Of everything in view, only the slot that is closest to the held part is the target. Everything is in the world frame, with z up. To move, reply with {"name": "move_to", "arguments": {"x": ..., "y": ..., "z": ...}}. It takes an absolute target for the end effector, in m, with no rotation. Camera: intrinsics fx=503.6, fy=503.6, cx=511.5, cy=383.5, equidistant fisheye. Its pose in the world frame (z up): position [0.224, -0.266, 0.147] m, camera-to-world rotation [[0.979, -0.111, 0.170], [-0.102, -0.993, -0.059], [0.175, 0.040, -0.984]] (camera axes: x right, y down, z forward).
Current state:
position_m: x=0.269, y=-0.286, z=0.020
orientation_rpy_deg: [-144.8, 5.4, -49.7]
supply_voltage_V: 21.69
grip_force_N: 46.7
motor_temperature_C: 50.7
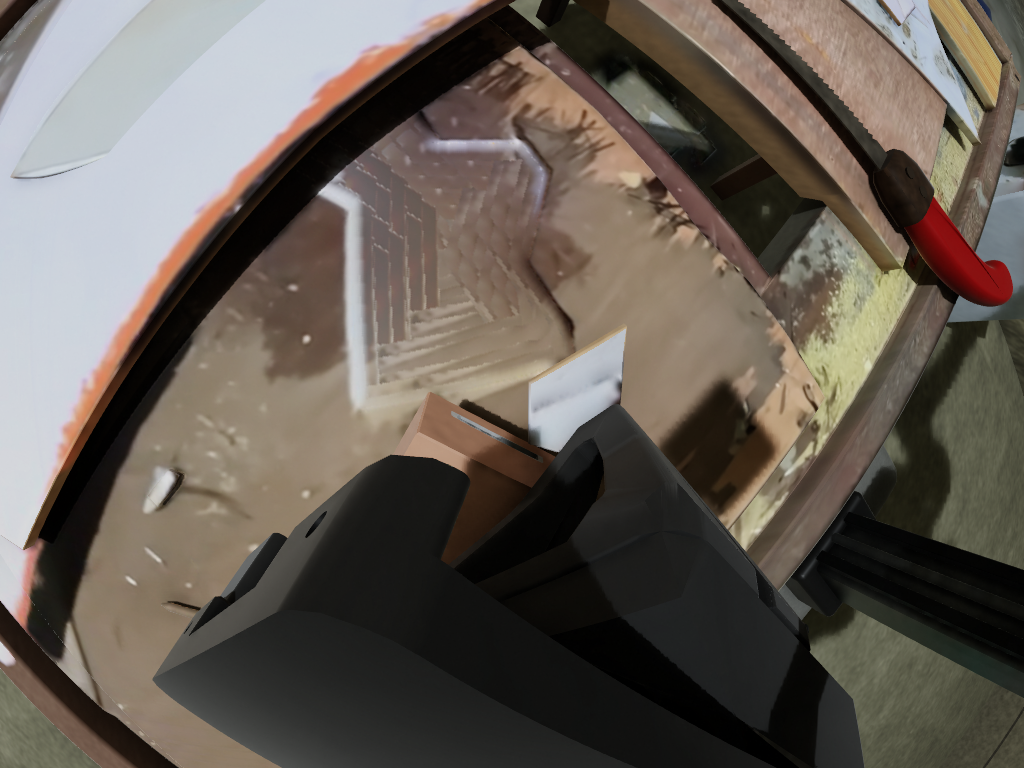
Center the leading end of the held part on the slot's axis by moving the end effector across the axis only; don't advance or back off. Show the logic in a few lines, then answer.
Now at x=0.269, y=-0.286, z=0.020
Move by x=-0.009, y=0.006, z=0.001
x: 0.269 - 0.009 = 0.260
y: -0.286 + 0.006 = -0.280
z: 0.020 + 0.001 = 0.021
=> {"name": "move_to", "arguments": {"x": 0.260, "y": -0.280, "z": 0.021}}
